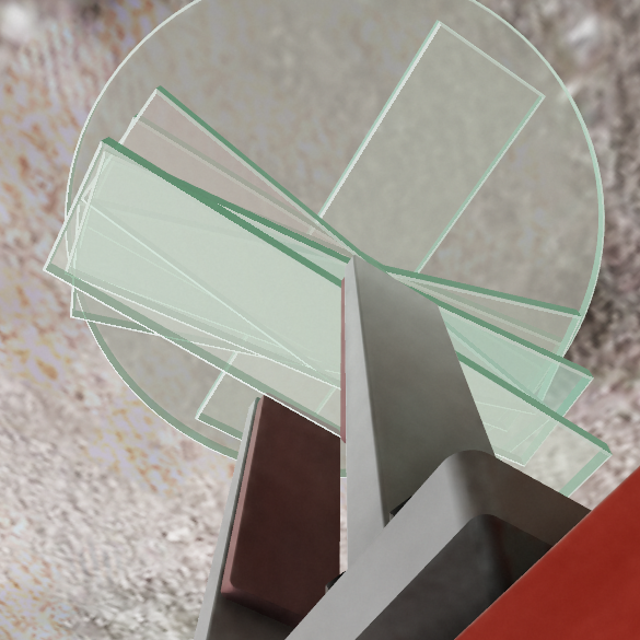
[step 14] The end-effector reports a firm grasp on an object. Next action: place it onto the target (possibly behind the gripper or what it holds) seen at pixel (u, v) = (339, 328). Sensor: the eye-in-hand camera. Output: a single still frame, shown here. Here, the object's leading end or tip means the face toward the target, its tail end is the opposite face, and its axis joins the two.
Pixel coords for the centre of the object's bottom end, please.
[339, 356]
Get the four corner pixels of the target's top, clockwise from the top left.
[101, 149], [596, 378], [525, 468], [61, 275]
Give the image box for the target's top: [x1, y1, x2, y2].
[61, 149, 596, 468]
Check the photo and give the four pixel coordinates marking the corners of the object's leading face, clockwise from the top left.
[108, 136], [606, 443], [520, 529], [51, 262]
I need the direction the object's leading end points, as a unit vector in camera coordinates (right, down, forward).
[0.06, -0.45, 0.89]
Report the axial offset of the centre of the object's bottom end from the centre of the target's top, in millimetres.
13
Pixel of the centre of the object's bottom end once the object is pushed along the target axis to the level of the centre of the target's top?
[339, 329]
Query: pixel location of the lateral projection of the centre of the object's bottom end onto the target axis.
[340, 356]
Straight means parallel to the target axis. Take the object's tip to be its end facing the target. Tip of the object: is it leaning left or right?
Right.
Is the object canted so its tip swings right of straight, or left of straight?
Right
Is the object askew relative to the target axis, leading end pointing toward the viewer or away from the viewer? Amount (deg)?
1.9 degrees away
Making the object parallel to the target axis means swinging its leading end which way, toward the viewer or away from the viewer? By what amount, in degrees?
1.9 degrees toward
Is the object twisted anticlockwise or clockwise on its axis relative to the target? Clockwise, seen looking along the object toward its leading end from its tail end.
clockwise
